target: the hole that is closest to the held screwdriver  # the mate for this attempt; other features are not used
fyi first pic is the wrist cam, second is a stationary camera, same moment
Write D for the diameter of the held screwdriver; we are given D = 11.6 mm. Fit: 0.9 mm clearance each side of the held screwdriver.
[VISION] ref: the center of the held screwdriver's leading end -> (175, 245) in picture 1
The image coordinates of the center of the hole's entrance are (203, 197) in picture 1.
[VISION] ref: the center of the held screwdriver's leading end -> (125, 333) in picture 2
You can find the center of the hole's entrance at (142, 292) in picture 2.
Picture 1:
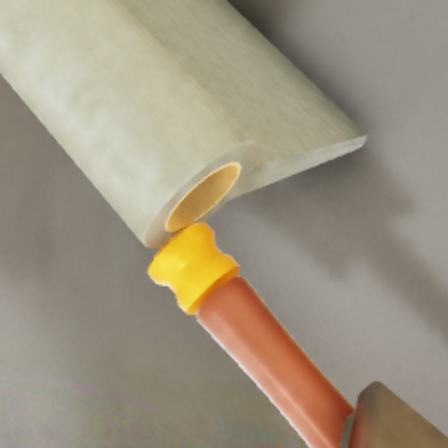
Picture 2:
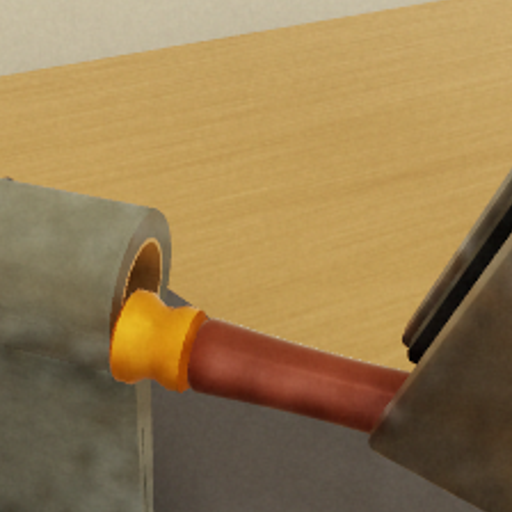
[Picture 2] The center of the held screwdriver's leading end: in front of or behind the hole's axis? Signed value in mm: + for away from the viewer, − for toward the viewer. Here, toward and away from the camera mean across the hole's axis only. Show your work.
Picture 2: leading end at (125, 333), hole at (142, 292)
Picture 1: leading end at (175, 245), hole at (203, 197)
Let g be the gap along the axis, d the offset away from picture 2's camera, and s the offset downward in picture 2
s ≈ 5.6 mm
In picture 2 it looks -1.0 mm out along the axis: 0.95 g + 0.31 d - 0.01 s = -1.0
In picture 1 it looks -8.1 mm across the axis (right is positive): 0.99 d - 0.16 s = -8.1
Solving: g = 1.4 mm, d = -7.3 mm
Final answer: -7.3
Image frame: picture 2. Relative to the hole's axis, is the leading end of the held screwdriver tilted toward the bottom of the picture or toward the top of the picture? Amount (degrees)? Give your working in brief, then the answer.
Leading end at (125, 333)
30 mm back along its center line: (364, 396)
If it were straight, that would be at (365, 389)
The difference has a component of 6.9 px toward the bottom of the picture
At about 8.65 px/mm, that's 6.9 / 8.65 = 0.8 mm
Its back end leans asin(0.8 / 30) = 2° that way, so its leading end points toward the top of the picture
Final answer: Up, 2 degrees
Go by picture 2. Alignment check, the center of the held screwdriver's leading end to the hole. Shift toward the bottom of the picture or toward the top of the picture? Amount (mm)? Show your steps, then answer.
Leading end at (125, 333), hole at (142, 292)
Gap along the axis ≈ 1.4 mm
Pushed straight in, it lands at (114, 331)
Its miss has a component of 43.9 px toward the bottom of the picture
Scale that way ≈ 7.85 px/mm
Offset = 43.9 / 7.85 = 5.6 mm
Final answer: Up, 5.6 mm
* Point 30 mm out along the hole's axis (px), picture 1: (349, 360)
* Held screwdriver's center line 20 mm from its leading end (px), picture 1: (265, 350)
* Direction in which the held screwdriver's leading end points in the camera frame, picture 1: [-0.63, -0.68, 0.37]
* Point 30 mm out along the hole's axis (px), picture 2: (369, 342)
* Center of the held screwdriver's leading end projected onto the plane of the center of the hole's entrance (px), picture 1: (169, 239)
